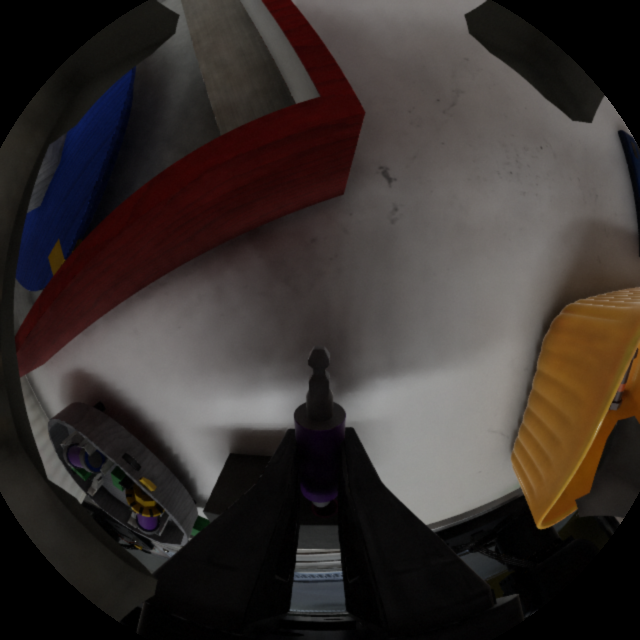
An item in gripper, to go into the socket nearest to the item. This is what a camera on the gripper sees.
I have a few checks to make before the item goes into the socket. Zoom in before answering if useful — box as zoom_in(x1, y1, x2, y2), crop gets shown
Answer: zoom_in(270, 440, 370, 540)
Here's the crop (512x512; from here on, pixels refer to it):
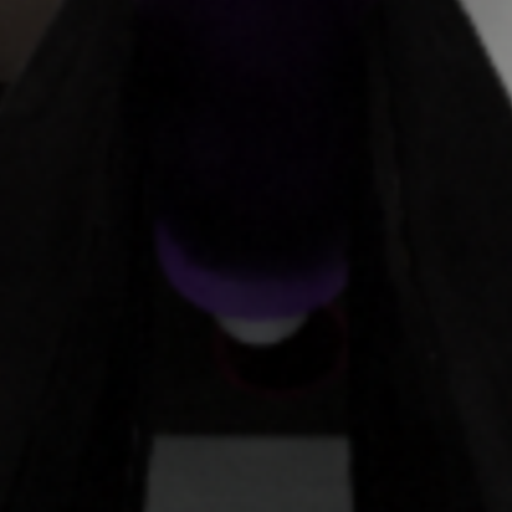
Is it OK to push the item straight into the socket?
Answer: No. Swing the item's tail end 3° left, pivoting on its leading end. Move the item 2 mm right. Then slide it straight in.
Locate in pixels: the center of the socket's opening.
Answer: x=283, y=342
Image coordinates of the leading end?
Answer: x=261, y=320
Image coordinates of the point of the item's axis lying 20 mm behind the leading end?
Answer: x=259, y=202
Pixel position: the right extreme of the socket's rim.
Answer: x=343, y=334
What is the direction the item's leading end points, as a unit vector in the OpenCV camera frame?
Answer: [0.01, 0.96, 0.28]
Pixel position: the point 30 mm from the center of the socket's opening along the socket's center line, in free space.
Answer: x=262, y=160
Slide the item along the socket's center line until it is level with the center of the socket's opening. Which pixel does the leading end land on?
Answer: x=264, y=343
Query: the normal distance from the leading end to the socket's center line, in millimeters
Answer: 2
